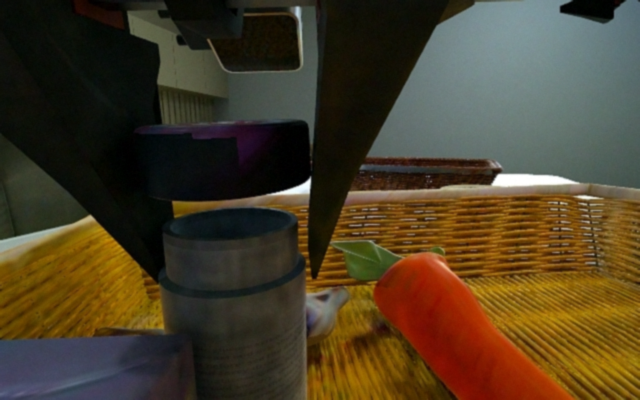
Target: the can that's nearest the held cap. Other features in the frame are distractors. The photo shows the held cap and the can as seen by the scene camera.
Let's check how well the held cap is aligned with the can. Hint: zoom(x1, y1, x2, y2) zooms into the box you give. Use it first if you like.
zoom(160, 60, 400, 300)
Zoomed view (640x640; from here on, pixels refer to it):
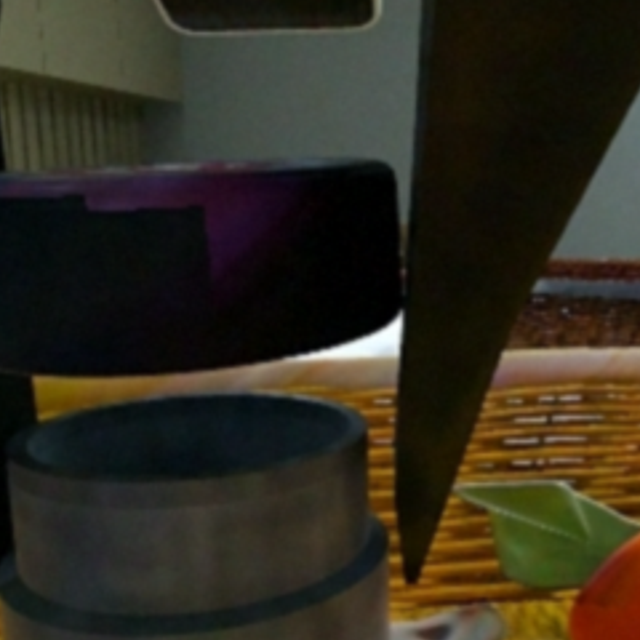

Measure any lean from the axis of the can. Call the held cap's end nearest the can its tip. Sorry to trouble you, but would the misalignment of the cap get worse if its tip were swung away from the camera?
Yes

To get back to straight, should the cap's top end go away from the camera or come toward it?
Away

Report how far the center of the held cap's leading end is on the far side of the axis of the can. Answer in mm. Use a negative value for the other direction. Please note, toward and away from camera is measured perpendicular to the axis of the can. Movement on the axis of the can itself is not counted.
3.2

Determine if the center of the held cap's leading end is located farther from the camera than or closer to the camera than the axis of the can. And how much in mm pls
farther, 3.2 mm

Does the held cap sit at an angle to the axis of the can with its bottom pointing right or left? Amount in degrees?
right, 3 deg
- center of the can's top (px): [196, 427]
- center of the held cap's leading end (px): [193, 319]
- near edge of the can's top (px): [199, 480]
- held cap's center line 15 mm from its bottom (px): [178, 188]
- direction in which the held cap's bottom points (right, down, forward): [0.03, 0.96, 0.28]
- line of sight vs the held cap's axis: 78 deg
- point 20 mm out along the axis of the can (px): [186, 254]
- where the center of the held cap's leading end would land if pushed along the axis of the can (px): [199, 421]
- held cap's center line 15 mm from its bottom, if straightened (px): [185, 188]
